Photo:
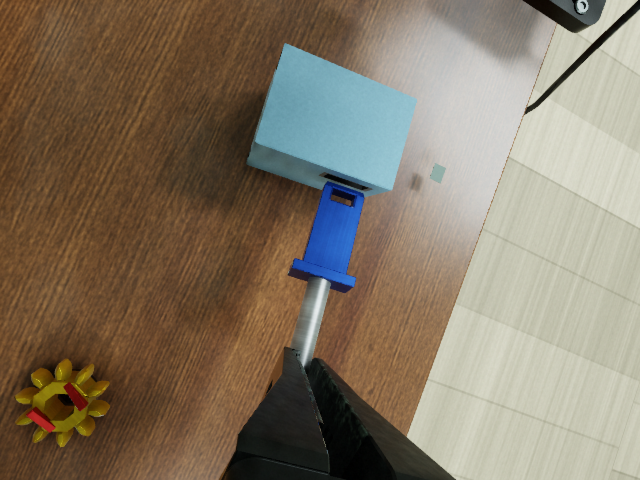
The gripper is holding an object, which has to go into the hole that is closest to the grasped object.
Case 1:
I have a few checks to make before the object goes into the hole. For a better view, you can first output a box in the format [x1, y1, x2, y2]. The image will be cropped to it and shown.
[260, 160, 450, 350]
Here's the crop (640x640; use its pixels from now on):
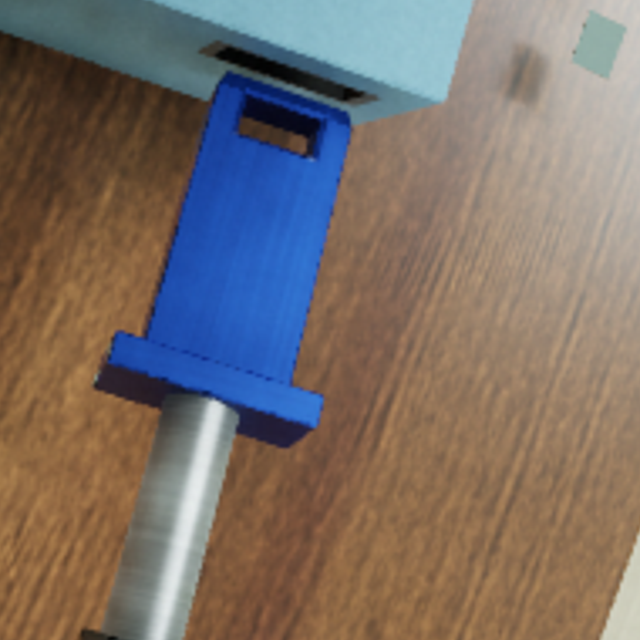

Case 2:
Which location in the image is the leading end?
(283, 100)

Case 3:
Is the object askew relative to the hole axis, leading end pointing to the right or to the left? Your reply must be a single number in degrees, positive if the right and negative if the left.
-1.0

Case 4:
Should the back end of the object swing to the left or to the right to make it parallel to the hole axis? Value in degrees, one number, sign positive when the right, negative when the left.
-1.0

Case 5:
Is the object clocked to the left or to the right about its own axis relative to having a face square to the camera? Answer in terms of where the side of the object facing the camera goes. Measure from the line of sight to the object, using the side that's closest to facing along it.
right

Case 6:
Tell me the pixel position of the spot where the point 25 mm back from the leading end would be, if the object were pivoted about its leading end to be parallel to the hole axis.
(234, 267)

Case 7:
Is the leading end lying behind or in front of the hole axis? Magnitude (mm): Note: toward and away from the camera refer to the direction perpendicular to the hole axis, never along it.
Hard to tell from this view: probably between 14 mm in front and 3 mm in front. A closer look or another angle would help.

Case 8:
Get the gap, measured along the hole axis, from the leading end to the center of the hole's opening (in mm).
5 mm

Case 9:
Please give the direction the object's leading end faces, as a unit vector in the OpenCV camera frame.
[0.25, -0.89, 0.37]

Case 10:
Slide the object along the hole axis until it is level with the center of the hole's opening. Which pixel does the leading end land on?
(292, 65)

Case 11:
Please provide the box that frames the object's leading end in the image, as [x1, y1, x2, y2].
[214, 66, 353, 131]

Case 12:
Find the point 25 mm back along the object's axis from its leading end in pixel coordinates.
(241, 255)

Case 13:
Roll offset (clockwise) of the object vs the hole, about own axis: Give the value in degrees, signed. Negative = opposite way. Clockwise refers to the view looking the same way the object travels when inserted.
-7.4

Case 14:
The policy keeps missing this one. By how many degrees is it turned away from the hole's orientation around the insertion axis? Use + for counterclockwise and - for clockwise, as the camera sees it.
7.4°

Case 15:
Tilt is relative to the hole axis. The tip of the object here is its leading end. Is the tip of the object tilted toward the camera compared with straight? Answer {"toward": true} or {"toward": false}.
{"toward": false}

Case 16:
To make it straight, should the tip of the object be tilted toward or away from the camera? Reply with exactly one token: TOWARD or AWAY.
TOWARD

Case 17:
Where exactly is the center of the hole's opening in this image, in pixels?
(288, 75)

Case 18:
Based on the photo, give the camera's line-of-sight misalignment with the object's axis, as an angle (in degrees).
60.3°

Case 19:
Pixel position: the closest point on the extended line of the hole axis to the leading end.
(279, 108)
